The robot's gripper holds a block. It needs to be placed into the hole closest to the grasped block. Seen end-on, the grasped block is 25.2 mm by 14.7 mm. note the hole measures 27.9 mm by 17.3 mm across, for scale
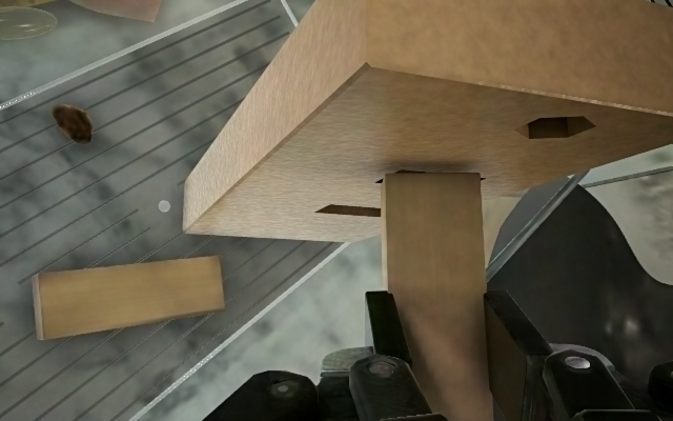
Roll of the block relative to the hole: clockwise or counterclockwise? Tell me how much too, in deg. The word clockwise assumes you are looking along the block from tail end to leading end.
20° counterclockwise
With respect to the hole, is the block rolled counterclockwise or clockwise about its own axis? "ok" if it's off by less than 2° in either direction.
Counterclockwise
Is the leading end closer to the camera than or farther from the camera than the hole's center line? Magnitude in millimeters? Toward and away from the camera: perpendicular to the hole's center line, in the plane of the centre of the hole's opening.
13 mm closer
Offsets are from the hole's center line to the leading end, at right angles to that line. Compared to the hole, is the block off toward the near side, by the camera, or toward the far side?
Toward the near side, 13 mm.
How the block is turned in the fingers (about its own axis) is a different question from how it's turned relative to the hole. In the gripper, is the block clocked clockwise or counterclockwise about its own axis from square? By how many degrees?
1° counterclockwise
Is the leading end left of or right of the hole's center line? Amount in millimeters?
0 mm
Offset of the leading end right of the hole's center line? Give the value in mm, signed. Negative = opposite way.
0
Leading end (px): (428, 179)
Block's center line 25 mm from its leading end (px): (431, 270)
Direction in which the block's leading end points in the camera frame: [-0.01, -0.98, 0.19]
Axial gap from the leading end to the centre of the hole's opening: 3 mm
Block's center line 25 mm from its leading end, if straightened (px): (430, 270)
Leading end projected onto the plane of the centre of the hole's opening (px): (428, 169)
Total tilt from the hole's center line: 1°
